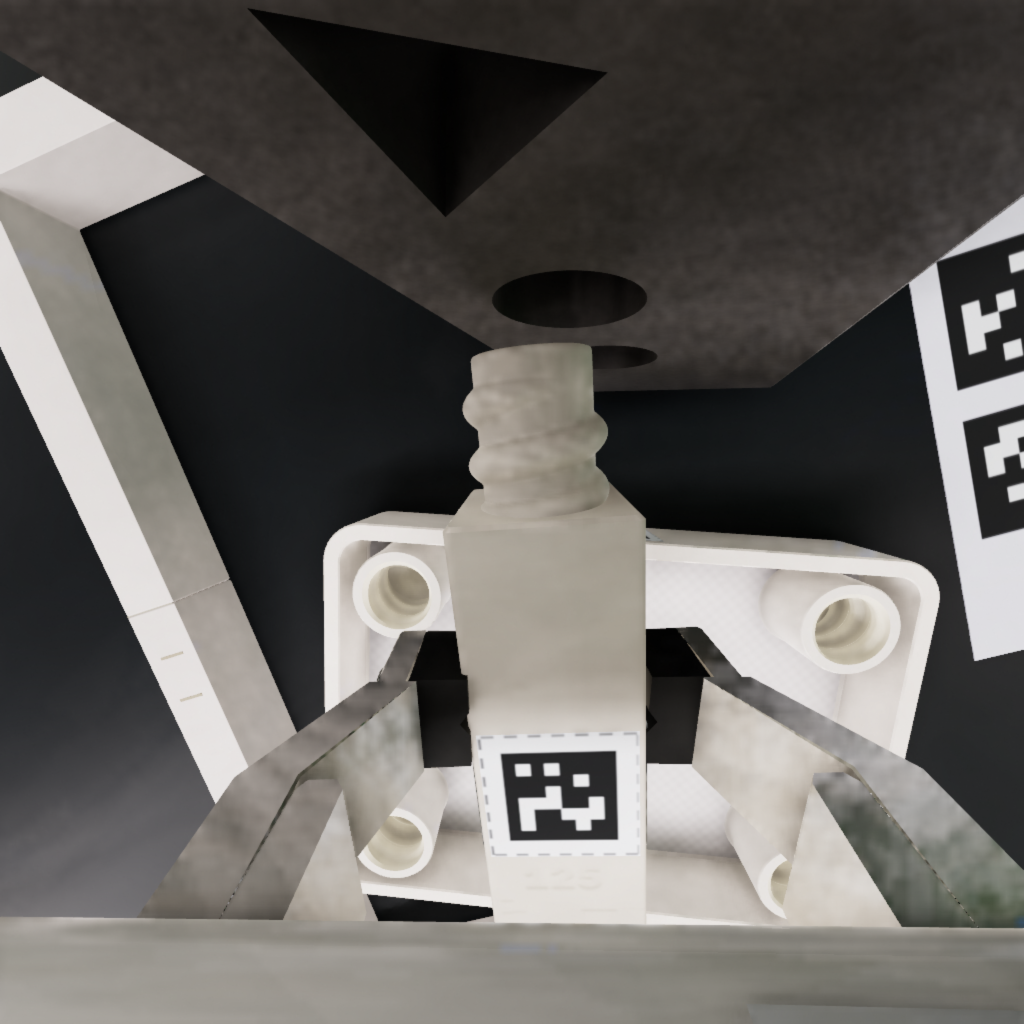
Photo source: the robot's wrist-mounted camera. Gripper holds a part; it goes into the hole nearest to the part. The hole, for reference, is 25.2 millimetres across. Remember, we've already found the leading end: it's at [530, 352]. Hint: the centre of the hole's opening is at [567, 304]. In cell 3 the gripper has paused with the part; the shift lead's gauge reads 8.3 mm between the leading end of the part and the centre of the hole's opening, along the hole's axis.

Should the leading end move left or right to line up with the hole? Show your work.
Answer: Leading end at [530, 352], hole at [567, 304]
Gap along the axis ≈ 8.3 mm
Pushed straight in, it lands at [532, 299]
Its miss has a component of 35.3 px left
Scale that way ≈ 6.09 px/mm
Offset = 35.3 / 6.09 = 5.8 mm
=> Right
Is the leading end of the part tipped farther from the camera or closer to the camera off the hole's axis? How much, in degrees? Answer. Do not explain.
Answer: 7 degrees closer
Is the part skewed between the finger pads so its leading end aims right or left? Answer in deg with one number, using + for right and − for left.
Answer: -1
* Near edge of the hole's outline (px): [573, 270]
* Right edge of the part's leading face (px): [591, 346]
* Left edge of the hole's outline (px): [492, 303]
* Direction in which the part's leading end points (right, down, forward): [-0.08, -0.97, -0.25]
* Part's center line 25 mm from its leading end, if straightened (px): [524, 502]
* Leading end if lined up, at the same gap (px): [565, 356]
